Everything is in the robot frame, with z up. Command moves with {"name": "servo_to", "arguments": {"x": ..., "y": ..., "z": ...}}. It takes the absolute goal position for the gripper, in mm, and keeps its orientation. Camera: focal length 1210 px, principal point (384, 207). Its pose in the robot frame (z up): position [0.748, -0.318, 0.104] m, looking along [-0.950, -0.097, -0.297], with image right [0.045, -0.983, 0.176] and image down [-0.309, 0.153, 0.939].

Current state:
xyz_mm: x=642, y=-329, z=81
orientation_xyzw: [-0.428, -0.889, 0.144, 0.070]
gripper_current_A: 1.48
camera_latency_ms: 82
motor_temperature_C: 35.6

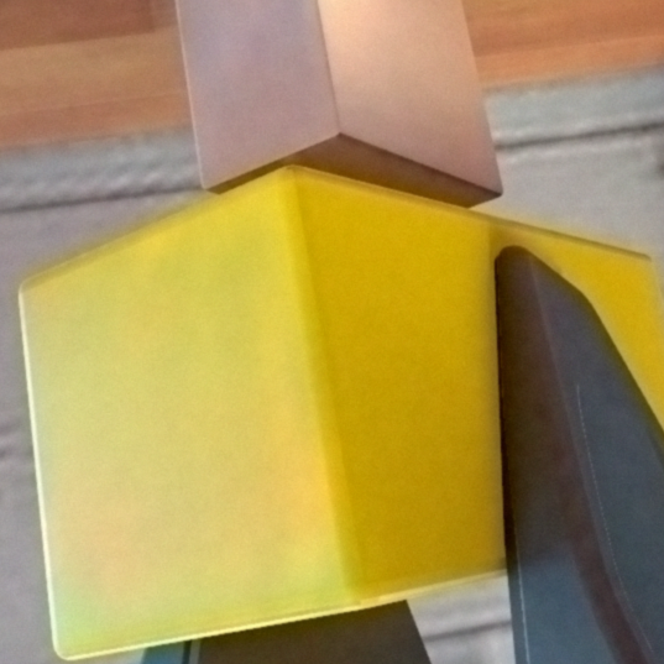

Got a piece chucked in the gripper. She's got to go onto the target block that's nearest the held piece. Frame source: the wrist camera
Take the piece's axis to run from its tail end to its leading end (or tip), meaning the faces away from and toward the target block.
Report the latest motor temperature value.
35.6 C
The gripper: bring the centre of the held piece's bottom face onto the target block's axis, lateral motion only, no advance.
{"name": "servo_to", "arguments": {"x": 640, "y": -329, "z": 81}}
